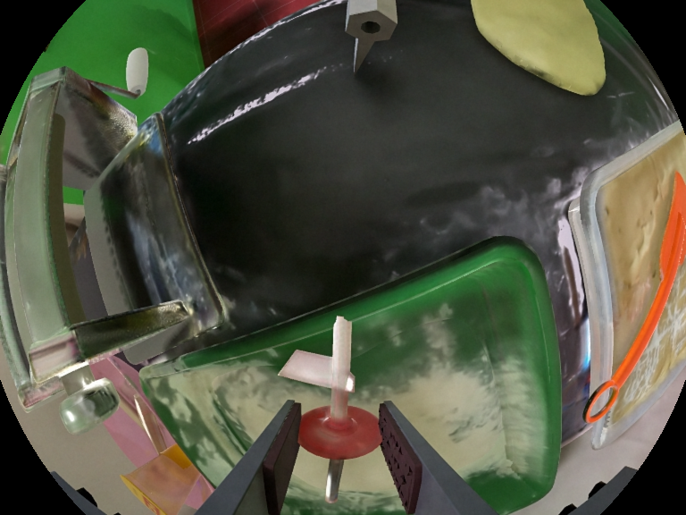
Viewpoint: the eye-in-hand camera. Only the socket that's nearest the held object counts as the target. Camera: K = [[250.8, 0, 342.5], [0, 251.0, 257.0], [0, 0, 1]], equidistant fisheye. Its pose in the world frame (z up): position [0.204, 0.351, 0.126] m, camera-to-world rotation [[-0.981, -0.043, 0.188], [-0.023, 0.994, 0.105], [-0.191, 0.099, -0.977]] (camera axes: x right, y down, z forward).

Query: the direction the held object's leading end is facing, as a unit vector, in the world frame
[-0.02, -1.00, -0.02]

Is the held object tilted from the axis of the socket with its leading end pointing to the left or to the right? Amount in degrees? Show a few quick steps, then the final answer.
Leading end at [342, 314]
50 mm back along its center line: [337, 421]
If it were straight, that would be at [337, 419]
The difference has a component of 0.3 px to the right
At about 2.33 px/mm, that's 0.3 / 2.33 = 0.1 mm
Its tail end leans asin(0.1 / 50) = 0° that way
Final answer: 0°

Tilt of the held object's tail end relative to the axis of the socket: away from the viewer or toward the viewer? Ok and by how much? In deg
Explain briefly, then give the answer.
If it were straight, the held object would be seen about 109° from end-on
It's seen about 108° from end-on
Its tail end leans 109 - 108 = 1° toward the viewer, so its leading end points away from the viewer
Final answer: Toward, 1°

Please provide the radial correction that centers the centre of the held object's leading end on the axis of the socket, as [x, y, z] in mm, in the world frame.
[-5.9, 0.2, -0.8]

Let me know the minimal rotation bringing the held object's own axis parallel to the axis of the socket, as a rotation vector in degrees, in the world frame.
[-1, 0, 0]
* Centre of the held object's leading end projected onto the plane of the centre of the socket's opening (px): [356, 27]
